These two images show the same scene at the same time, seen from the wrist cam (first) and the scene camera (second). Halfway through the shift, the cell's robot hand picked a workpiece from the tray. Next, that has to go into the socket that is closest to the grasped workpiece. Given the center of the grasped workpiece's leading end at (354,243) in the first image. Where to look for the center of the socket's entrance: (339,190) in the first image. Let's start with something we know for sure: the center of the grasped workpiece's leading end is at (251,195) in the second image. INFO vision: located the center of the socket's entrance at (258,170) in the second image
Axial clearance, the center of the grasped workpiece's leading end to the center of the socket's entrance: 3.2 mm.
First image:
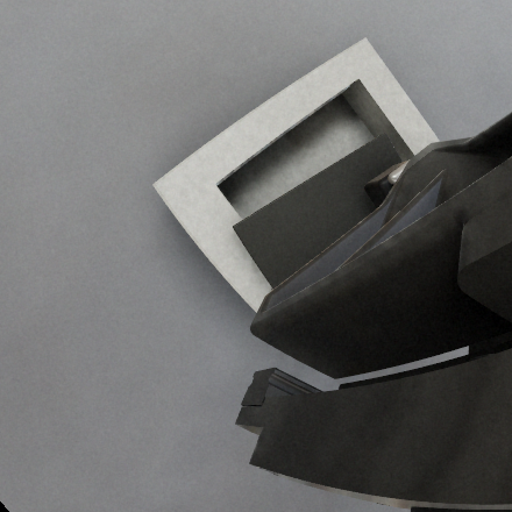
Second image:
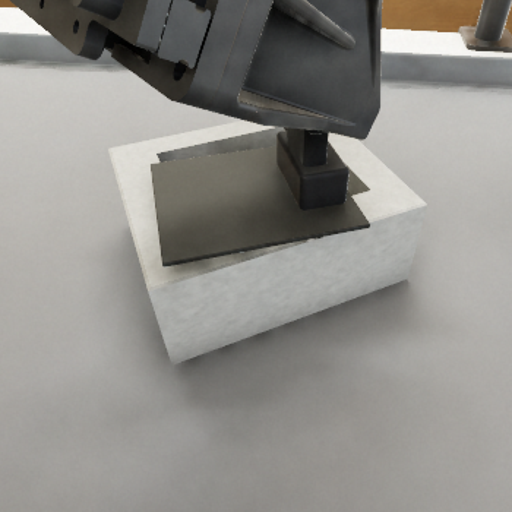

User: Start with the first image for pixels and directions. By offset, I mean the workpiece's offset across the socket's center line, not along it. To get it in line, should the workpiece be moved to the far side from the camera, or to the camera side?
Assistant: To the camera side, 4.4 mm.
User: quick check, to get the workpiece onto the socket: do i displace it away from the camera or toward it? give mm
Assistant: toward the camera, 4.4 mm
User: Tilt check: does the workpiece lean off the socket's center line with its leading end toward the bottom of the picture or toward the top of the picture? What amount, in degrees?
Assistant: down, 1°
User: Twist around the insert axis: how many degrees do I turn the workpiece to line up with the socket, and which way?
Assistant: 8°, counterclockwise
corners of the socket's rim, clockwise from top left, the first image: (215,184), (358,78), (441,192), (323,311)
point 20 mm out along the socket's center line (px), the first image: (359,186)
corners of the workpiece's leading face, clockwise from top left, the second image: (150,167), (314,144), (370,228), (163,268)
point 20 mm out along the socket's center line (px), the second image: (256,128)
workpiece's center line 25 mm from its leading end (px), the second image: (248,136)
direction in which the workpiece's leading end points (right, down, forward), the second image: [-0.02, 0.75, 0.66]
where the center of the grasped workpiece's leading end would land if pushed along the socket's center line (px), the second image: (252,202)
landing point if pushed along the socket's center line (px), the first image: (351,243)
